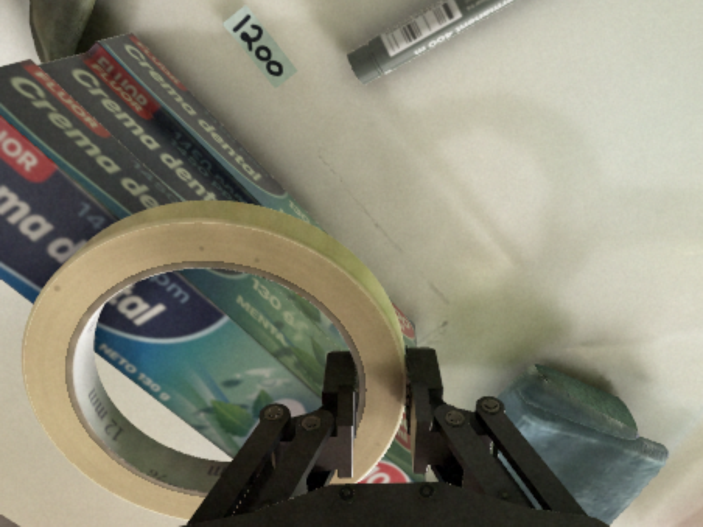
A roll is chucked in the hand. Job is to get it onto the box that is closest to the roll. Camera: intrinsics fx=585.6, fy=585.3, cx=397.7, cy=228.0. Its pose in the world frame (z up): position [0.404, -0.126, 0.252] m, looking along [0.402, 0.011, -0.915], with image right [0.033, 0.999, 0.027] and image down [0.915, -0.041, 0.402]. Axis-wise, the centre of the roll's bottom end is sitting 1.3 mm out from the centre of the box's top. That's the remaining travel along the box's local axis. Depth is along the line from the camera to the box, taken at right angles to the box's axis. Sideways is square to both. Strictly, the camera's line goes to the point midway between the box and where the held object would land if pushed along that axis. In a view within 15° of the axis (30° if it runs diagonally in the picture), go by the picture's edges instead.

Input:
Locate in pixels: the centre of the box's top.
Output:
[187, 357]
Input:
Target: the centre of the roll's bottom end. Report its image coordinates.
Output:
[229, 363]
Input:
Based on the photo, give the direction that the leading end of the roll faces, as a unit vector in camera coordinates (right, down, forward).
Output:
[-0.05, -0.40, 0.91]
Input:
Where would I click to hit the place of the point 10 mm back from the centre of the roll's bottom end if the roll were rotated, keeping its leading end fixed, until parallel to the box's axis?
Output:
[220, 384]
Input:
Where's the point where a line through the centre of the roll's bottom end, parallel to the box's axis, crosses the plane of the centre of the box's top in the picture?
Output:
[230, 360]
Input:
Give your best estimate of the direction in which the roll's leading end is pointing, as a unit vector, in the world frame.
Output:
[0.00, -0.02, -1.00]
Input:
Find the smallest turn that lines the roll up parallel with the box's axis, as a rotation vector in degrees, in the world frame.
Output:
[1, 0, 0]
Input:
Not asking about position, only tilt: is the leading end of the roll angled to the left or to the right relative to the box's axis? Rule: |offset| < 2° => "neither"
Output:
neither
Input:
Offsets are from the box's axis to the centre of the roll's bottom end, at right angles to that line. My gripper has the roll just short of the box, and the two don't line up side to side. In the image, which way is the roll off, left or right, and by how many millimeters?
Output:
Right, 12.0 mm
